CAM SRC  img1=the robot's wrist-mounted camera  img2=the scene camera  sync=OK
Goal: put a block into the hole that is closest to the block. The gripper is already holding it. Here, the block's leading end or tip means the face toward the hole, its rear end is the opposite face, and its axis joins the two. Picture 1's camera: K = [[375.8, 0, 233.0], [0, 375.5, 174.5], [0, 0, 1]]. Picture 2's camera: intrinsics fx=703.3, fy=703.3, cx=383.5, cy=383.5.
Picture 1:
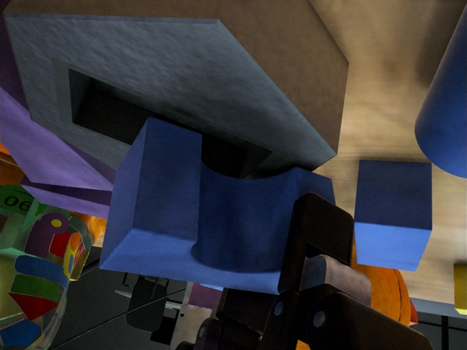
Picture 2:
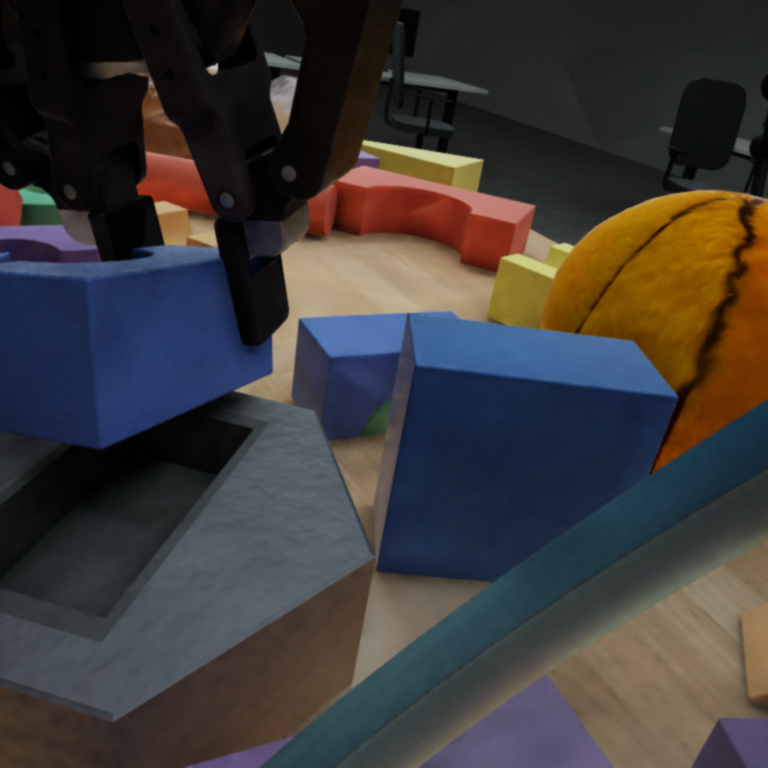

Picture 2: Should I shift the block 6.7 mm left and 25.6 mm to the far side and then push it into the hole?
No. That move goes the wrong way. Tilt the block's rear end 3° right and 14° to the near side, pivoting on its leading end. Turn it 9° counterclockwise, as seen from its rear end. Shift the block 6.7 mm left and 25.6 mm to the near side. Then push it straight in.
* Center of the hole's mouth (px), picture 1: (167, 136)
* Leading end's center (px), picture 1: (225, 174)
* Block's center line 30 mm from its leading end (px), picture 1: (225, 249)
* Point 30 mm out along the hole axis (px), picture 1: (141, 205)
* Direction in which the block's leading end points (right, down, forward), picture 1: [0.00, -0.85, 0.52]
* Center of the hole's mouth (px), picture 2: (119, 485)
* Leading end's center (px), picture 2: (145, 396)
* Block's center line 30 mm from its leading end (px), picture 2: (137, 286)
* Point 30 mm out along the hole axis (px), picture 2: (115, 378)
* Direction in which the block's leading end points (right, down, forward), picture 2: [-0.02, 0.96, 0.27]
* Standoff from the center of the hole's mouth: 10.0 mm
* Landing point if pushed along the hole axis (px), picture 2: (145, 428)
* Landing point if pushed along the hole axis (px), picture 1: (231, 152)

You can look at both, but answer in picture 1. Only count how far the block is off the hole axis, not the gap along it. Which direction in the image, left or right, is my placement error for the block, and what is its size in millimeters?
Right, 26.1 mm

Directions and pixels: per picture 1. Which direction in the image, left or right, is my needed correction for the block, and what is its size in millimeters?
Left, 26.1 mm

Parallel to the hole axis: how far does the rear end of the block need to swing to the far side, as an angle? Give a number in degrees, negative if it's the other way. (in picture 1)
8
